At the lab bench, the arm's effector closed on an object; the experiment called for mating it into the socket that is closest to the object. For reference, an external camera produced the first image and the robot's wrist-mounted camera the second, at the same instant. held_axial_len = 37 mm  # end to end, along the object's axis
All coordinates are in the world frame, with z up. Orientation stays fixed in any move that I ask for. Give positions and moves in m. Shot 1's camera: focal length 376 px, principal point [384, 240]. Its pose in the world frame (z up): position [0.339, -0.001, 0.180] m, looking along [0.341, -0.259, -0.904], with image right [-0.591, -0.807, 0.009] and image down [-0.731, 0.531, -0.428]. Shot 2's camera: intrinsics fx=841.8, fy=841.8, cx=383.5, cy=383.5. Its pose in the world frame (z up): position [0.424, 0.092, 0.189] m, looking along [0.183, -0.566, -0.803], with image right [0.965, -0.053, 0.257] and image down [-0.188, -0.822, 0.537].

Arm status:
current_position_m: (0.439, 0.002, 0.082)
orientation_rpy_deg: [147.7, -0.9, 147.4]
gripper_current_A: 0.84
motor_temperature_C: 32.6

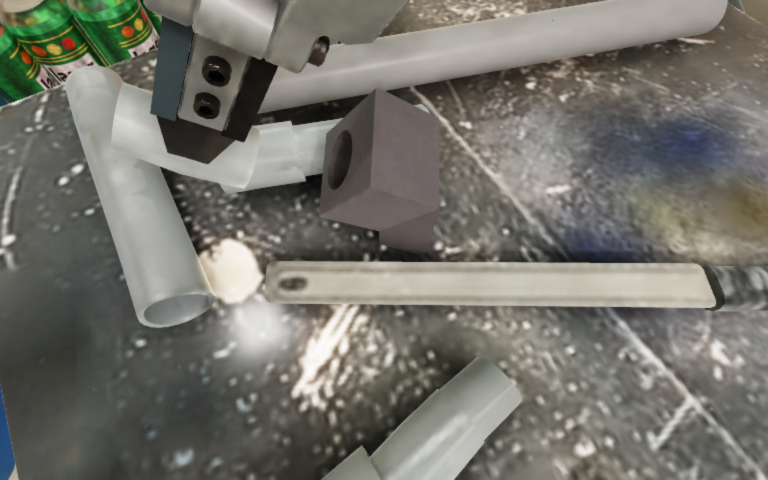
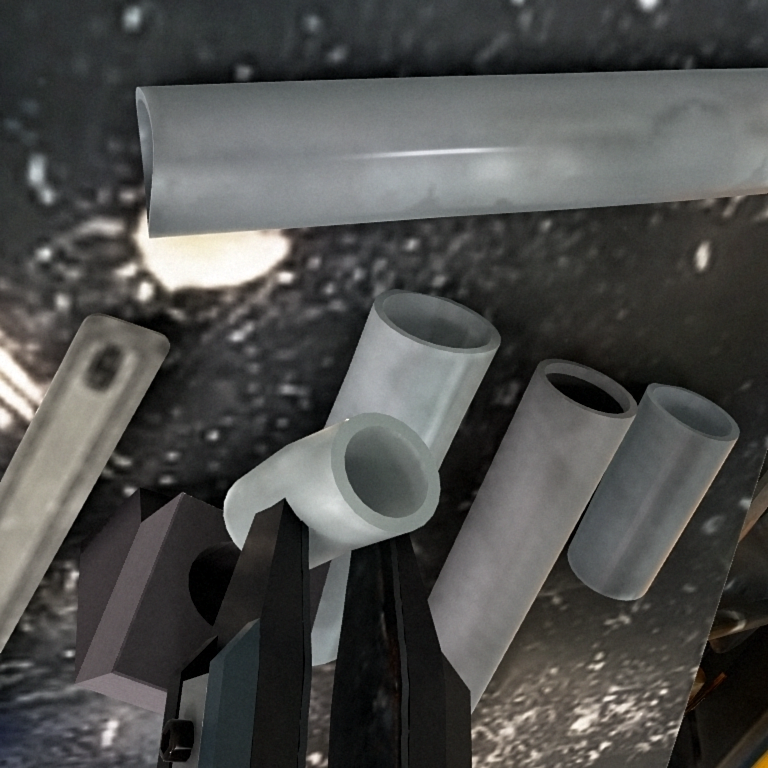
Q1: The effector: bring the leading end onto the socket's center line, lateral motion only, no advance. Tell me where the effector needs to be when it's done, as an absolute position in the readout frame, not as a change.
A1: (0.443, -0.004, 0.087)
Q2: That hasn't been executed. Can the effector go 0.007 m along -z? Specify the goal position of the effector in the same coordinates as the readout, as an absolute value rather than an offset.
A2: (0.439, 0.002, 0.075)
